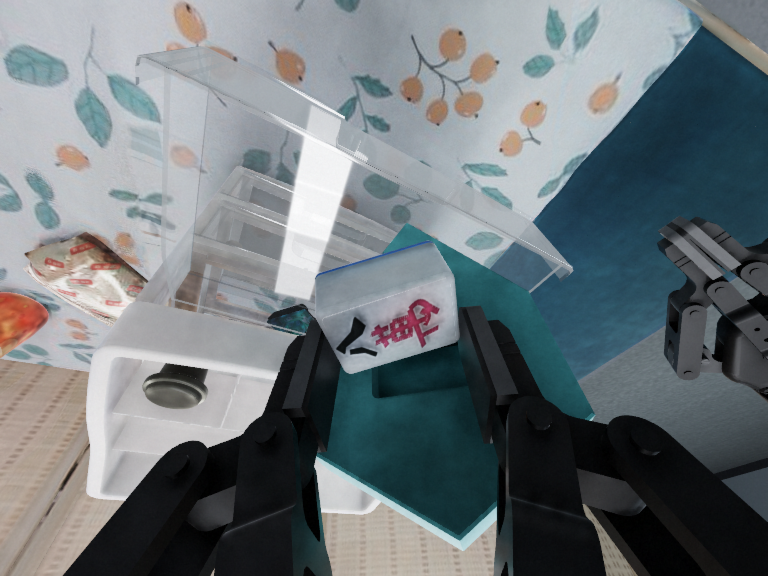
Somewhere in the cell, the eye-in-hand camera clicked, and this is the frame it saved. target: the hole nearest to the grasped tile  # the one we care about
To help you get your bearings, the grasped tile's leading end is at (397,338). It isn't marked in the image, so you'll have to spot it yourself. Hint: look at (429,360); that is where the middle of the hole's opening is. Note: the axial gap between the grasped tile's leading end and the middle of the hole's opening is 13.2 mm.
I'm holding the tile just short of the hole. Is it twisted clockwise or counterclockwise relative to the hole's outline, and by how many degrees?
Counterclockwise, 9 degrees.
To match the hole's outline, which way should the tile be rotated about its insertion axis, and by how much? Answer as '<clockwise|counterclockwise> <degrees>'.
clockwise 9
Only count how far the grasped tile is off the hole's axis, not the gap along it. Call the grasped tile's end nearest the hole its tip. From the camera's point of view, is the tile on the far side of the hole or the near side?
The far side
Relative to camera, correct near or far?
Near
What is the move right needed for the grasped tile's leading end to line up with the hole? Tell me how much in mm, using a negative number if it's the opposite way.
10.0
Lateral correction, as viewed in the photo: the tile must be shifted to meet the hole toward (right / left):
Right
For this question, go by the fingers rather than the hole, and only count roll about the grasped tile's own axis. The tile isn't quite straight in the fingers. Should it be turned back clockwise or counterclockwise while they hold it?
It should be turned back clockwise, 11 degrees.
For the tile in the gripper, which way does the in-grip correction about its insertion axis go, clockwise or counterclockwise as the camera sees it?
clockwise
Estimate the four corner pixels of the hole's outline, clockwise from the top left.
(371,343), (481,325), (500,381), (371,399)
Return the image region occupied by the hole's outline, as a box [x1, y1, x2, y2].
[371, 325, 500, 399]
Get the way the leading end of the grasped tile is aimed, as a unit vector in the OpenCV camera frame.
[0.22, 0.73, 0.65]
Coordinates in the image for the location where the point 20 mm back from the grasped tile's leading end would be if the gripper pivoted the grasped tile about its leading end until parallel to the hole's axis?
(387,304)
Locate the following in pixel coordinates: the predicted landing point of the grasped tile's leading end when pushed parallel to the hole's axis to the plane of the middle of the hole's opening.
(403,356)
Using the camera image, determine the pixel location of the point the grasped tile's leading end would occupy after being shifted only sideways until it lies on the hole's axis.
(425,341)
